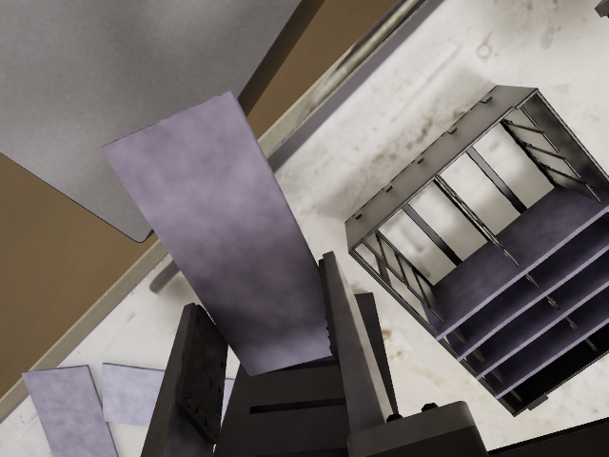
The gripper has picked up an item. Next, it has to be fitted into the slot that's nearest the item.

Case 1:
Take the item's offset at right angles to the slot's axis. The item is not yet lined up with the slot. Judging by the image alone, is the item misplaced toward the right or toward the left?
Toward the right
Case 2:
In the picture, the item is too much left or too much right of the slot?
Too much right
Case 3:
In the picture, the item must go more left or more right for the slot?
More left
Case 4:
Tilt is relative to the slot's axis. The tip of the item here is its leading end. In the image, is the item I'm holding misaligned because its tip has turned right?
Yes
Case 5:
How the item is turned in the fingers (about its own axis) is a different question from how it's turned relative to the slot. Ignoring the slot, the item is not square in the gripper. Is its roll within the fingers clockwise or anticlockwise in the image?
Clockwise
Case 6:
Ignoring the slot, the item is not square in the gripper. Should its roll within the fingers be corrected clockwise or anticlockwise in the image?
Anticlockwise
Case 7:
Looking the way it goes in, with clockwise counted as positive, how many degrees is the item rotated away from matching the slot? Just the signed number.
+5
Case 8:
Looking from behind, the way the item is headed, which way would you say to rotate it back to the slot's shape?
Counterclockwise.
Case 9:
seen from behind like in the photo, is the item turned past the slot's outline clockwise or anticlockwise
clockwise
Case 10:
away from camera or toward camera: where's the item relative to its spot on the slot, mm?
toward camera, 3.3 mm
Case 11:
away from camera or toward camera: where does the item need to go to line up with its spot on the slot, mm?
away from camera, 3.3 mm
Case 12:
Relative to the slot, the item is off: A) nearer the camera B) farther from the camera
A
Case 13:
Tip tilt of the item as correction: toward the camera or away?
As correction, the tip should be tilted 8° toward the camera.
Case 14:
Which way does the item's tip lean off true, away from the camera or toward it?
Away
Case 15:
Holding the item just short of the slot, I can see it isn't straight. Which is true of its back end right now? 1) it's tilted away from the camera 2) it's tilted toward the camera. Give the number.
2
